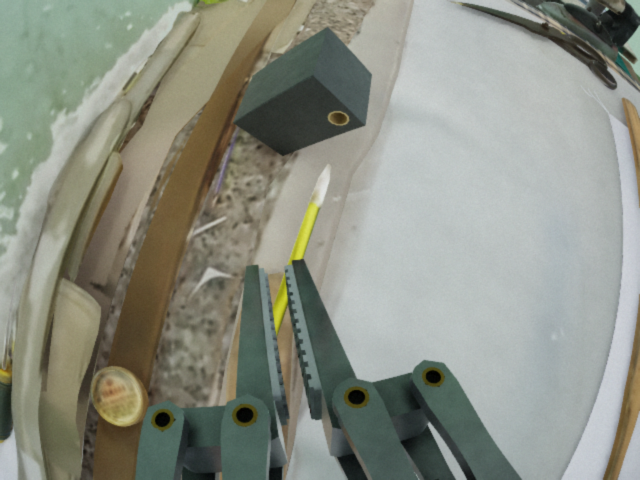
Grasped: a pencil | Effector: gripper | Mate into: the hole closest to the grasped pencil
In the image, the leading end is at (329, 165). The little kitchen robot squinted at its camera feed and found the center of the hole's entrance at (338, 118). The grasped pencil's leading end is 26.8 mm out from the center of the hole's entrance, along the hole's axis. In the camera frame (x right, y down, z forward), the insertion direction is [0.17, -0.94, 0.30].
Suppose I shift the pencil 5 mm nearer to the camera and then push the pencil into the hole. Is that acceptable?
No. Tilt the pencil's back end 7° to the right, pivoting on its leading end. Then make that move, and guide it straight in.
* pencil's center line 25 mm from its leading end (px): (313, 209)
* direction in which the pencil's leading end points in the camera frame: [0.30, -0.90, 0.31]
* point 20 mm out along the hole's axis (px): (332, 148)
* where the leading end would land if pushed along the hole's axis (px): (337, 124)
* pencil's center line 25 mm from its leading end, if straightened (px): (320, 210)
